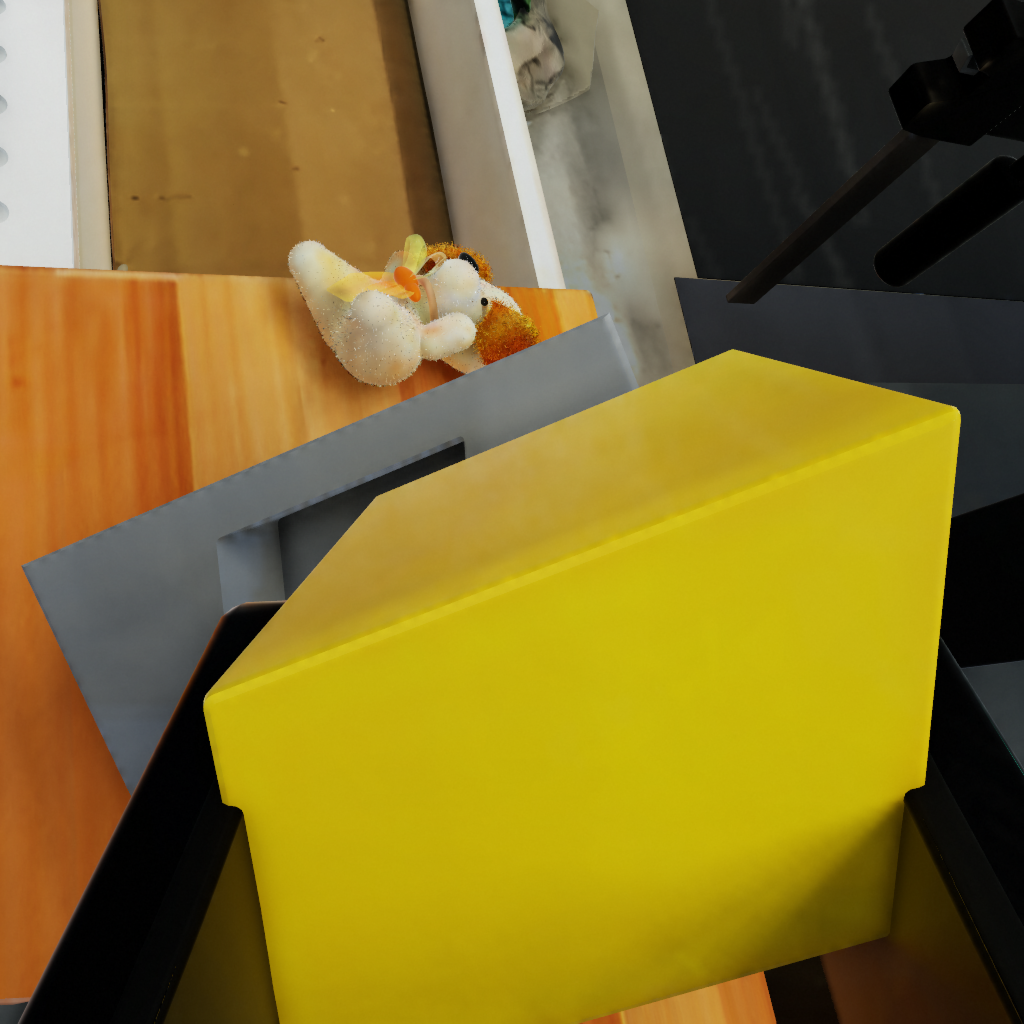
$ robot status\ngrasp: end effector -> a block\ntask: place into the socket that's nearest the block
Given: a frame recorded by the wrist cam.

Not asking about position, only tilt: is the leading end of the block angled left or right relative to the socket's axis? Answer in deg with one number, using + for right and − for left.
-1

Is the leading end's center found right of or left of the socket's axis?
right

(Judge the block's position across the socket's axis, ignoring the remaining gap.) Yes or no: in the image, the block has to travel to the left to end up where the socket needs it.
Yes

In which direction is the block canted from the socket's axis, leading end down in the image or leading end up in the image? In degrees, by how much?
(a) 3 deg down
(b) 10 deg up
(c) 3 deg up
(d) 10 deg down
b

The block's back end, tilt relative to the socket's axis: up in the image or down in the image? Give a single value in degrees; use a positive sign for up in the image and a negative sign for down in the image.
-10

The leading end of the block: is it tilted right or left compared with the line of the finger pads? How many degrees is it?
0 deg

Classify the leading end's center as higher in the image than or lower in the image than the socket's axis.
higher

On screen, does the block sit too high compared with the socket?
Yes

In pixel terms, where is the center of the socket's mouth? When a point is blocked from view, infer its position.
(346, 588)

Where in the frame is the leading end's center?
(555, 560)

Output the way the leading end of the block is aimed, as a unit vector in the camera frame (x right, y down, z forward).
[0.04, -0.28, 0.96]

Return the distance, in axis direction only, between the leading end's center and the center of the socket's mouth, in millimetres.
27.8

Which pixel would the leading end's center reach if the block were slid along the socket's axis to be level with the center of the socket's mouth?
(555, 526)

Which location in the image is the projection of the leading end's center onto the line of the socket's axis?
(274, 642)

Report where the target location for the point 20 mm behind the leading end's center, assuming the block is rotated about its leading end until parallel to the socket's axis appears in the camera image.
(555, 604)
